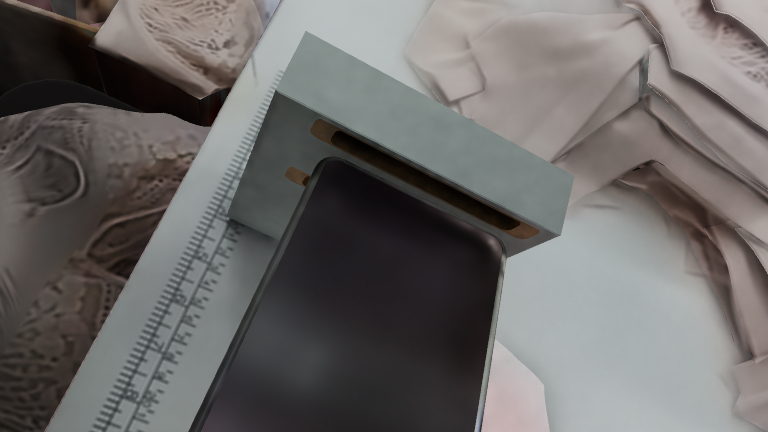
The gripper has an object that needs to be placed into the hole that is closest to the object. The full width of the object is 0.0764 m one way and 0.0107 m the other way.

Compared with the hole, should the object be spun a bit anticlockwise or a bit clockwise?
clockwise
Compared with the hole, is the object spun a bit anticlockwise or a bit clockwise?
anticlockwise
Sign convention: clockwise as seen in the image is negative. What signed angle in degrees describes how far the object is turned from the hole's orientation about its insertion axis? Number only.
3
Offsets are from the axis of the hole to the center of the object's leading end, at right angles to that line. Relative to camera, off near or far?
Far
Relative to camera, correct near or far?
Near
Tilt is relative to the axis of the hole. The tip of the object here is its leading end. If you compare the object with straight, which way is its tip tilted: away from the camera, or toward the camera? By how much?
Away from the camera, 16 degrees
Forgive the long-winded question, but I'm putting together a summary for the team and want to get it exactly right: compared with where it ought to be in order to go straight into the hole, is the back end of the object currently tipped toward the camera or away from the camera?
Toward
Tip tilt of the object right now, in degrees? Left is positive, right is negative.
+2°
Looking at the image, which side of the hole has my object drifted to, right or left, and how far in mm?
Left, 2 mm
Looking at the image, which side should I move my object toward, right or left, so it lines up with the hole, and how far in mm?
Right, 2 mm
